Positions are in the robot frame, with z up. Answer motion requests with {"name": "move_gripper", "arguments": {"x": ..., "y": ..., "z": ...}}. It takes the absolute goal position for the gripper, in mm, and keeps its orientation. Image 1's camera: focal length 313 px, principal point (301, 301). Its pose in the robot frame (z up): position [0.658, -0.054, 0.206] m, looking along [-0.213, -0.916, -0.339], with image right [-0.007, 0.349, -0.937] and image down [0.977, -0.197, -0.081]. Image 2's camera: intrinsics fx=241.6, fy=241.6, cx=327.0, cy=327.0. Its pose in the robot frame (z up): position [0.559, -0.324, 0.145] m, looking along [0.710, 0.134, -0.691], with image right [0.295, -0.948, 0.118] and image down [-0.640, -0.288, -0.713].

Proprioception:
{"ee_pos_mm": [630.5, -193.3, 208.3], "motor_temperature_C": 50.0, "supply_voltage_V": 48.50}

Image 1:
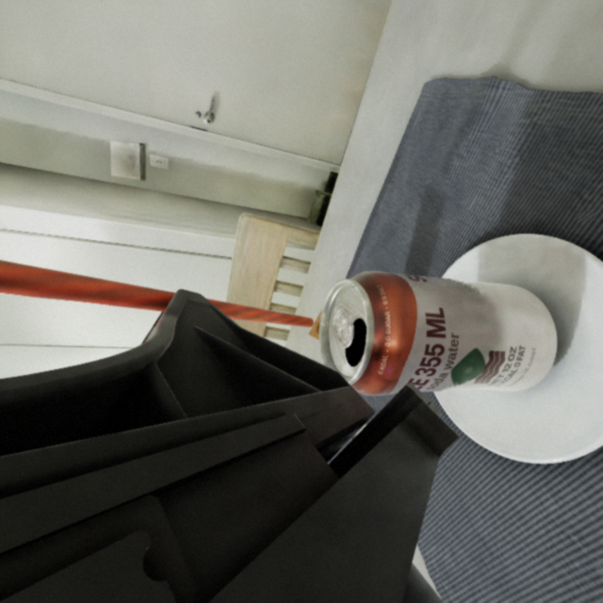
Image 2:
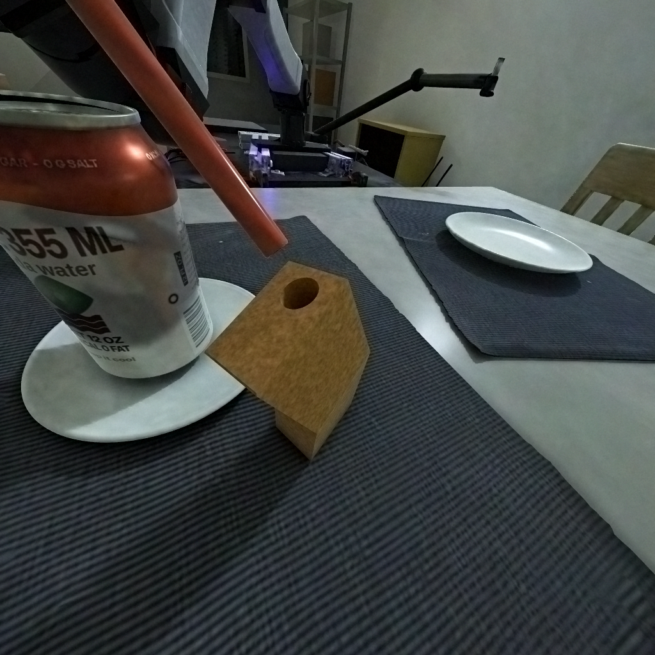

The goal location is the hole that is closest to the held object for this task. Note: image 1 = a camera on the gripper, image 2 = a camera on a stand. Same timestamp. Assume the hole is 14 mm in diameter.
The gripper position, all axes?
[630.5, -193.3, 208.3]
